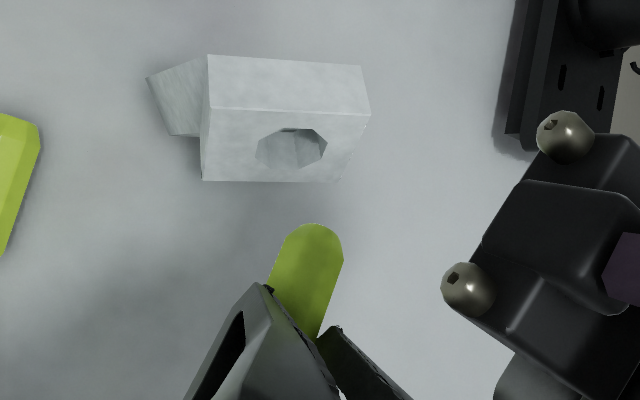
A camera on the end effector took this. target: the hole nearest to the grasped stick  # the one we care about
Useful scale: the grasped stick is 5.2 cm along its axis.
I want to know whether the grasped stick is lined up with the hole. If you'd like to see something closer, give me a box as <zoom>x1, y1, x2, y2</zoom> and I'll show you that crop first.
<zoom>210, 20, 510, 320</zoom>
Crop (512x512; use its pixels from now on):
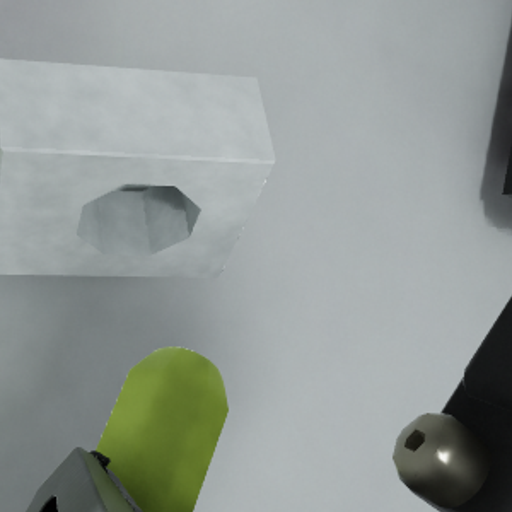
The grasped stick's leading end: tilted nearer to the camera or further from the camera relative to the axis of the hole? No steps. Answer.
Further
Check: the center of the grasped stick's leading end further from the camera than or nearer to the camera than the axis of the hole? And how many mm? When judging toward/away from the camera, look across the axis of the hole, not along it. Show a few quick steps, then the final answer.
Leading end at [187, 366], hole at [138, 221]
Gap along the axis ≈ 32.1 mm
Pushed straight in, it lands at [165, 221]
Its miss has a component of 3.6 px further from the camera
Scale that way ≈ 2.96 px/mm
Offset = 3.6 / 2.96 = 1.2 mm
=> 1.2 mm further
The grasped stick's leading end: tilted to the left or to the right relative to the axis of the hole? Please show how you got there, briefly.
Leading end at [187, 366]
20 mm back along its center line: [149, 463]
If it were straight, that would be at [203, 470]
The difference has a component of 52.2 px to the left
At about 5.9 px/mm, that's 52.2 / 5.9 = 8.8 mm
Its rear end leans asin(8.8 / 20) = 26° that way, so its leading end points to the right
=> Right
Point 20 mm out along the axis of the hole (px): [150, 309]
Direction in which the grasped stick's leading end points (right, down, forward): [0.32, -0.79, 0.52]
